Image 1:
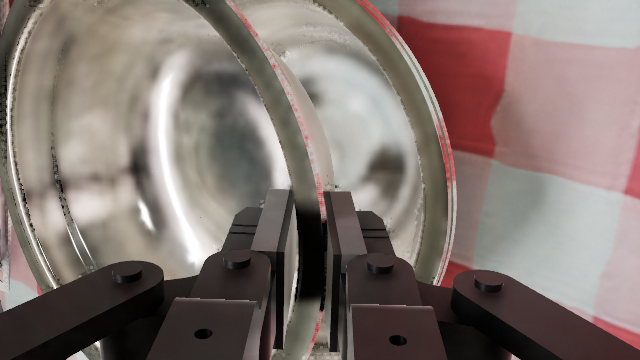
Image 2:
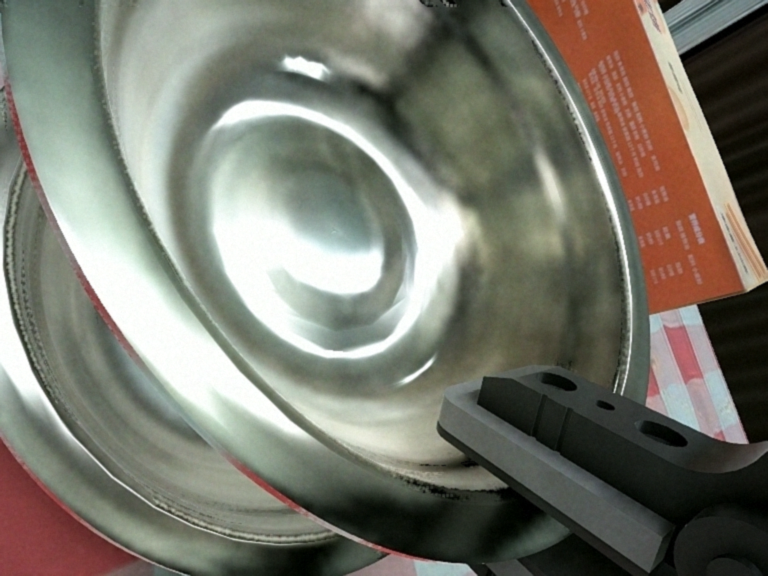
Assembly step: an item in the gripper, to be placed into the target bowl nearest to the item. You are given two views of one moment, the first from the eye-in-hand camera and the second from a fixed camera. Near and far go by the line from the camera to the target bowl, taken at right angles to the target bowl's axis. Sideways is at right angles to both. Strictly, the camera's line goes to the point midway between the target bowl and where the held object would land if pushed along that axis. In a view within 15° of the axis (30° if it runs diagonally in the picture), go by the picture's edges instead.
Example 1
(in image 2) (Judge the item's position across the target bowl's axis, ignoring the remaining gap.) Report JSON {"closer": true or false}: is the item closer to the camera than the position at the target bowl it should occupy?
{"closer": false}
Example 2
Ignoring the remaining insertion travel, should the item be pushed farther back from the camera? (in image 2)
No.
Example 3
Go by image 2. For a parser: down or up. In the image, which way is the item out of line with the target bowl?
up
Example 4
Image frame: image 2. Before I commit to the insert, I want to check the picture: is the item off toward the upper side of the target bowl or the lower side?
It's off toward the upper side in the picture.
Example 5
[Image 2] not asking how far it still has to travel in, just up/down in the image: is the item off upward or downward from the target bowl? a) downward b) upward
b
